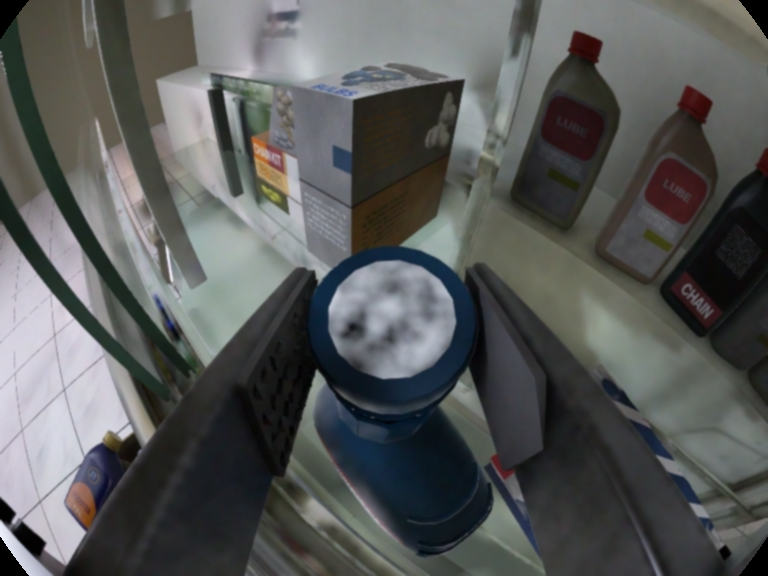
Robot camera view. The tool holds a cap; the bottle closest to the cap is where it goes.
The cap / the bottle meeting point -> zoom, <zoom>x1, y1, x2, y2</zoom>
<zoom>210, 210, 460, 460</zoom>
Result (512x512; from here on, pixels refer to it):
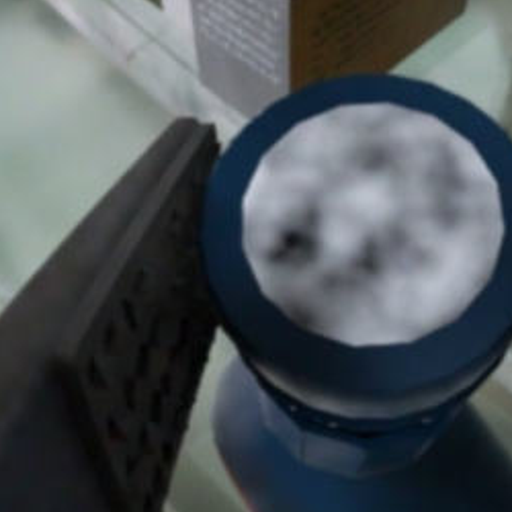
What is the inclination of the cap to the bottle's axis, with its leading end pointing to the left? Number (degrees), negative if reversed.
-3
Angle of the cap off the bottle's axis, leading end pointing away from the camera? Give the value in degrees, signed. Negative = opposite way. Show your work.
Leading end at (372, 283)
20 mm back along its center line: (372, 232)
If it were straight, that would be at (388, 198)
The difference has a component of 33.1 px nearer to the camera
At about 7.11 px/mm, that's 33.1 / 7.11 = 4.7 mm
Its back end leans asin(4.7 / 20) = 14° that way, so its leading end points further from the camera
Final answer: 14
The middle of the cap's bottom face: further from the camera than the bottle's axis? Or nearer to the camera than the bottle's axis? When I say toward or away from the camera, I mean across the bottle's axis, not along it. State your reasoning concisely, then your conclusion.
Leading end at (372, 283), bottle at (366, 332)
Gap along the axis ≈ 9.7 mm
Pushed straight on, it lands at (366, 313)
Its miss has a component of 18.7 px further from the camera
Scale that way ≈ 5.83 px/mm
Offset = 18.7 / 5.83 = 3.2 mm
Final answer: further
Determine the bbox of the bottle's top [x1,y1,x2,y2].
[248, 234, 481, 445]
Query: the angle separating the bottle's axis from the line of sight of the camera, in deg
25°
